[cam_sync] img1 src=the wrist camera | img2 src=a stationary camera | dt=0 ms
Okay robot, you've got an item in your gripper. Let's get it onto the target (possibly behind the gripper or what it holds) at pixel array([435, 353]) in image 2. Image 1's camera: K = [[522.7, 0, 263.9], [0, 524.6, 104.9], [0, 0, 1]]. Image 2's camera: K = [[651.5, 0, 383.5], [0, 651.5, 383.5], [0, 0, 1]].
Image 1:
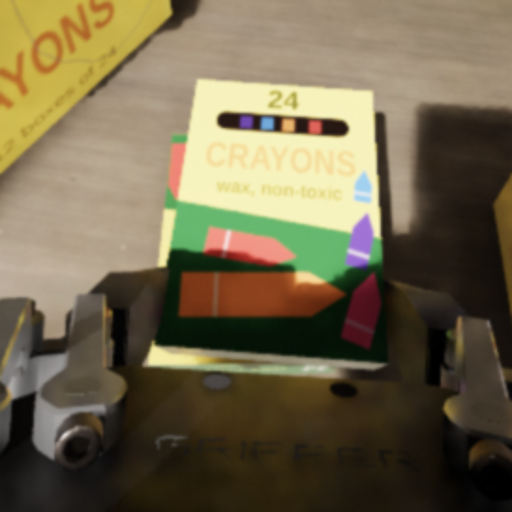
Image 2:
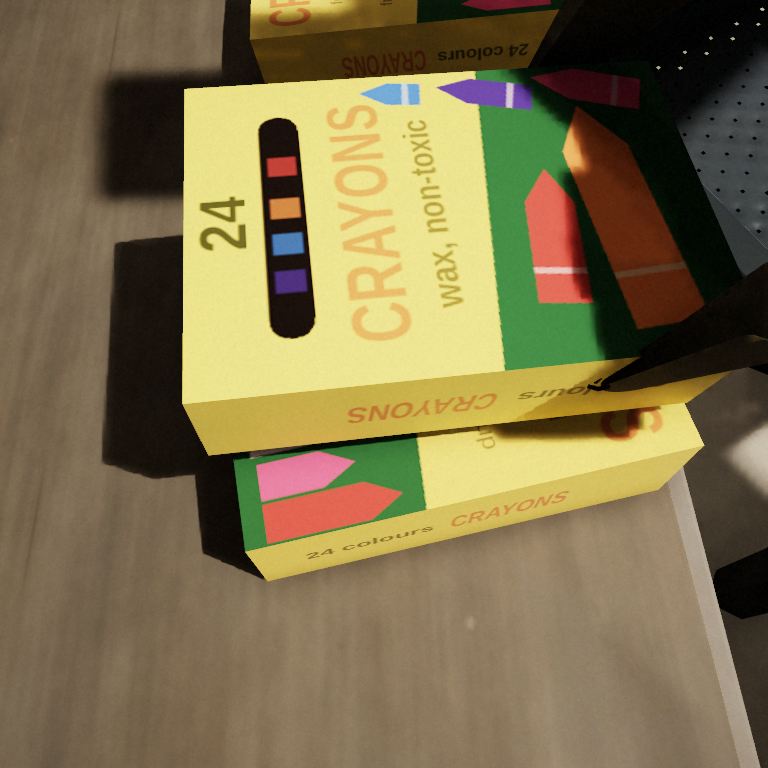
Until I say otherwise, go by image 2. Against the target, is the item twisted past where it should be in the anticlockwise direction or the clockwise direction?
clockwise
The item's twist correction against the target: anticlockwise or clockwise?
The twist correction is anticlockwise.
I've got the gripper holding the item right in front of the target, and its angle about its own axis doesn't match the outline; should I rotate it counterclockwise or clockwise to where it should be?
Rotate it 4.7° counterclockwise.
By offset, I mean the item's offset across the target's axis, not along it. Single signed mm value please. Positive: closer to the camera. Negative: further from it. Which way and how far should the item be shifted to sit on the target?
11.7
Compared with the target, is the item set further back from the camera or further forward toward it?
Further back
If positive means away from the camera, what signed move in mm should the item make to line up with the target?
-11.7 mm
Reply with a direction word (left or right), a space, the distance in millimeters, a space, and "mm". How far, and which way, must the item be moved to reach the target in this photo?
right 1.7 mm
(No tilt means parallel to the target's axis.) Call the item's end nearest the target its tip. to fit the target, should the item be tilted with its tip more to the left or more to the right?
right
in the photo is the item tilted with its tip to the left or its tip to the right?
left
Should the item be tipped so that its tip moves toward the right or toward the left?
Its tip should move toward the right.
